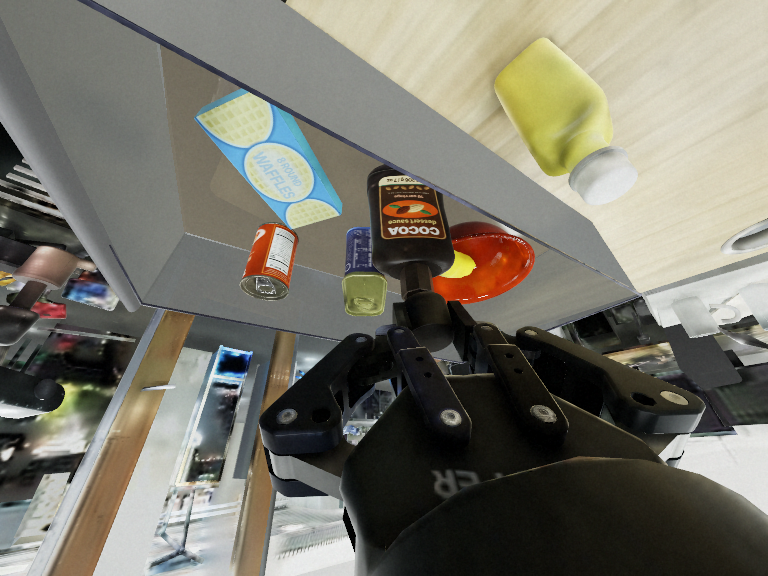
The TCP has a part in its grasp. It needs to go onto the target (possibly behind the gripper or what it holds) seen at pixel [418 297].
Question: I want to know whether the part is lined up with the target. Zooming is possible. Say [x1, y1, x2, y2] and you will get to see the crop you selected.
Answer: [340, 250, 470, 380]
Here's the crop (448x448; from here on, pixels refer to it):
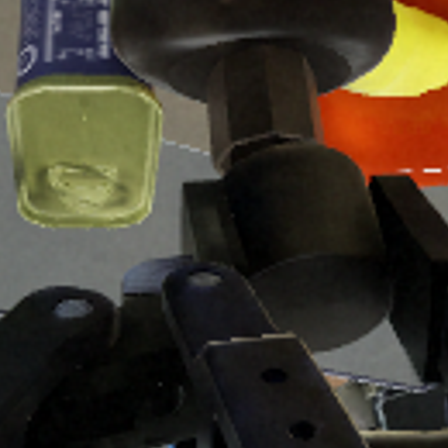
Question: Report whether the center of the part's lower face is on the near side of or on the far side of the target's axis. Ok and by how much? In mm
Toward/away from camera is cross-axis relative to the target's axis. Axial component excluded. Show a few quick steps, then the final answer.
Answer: Leading end at [288, 198], target at [270, 163]
Gap along the axis ≈ 17.9 mm
Pushed straight on, it lands at [277, 121]
Its miss has a component of 40.6 px to the near side
Scale that way ≈ 2.46 px/mm
Offset = 40.6 / 2.46 = 16.5 mm
=> near side, 16.5 mm
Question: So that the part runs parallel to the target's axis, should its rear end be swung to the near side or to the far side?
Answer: far side
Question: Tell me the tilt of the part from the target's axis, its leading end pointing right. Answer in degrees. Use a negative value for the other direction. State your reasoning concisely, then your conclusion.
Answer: Leading end at [288, 198]
20 mm back along its center line: [305, 280]
If it were straight, that would be at [300, 295]
The difference has a component of 6.1 px right
At about 5.63 px/mm, that's 6.1 / 5.63 = 1.1 mm
Its rear end leans asin(1.1 / 20) = 3° that way, so its leading end points left
=> -3
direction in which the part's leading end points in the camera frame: [-0.04, -0.68, 0.73]
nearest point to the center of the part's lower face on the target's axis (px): [279, 236]
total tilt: 14°
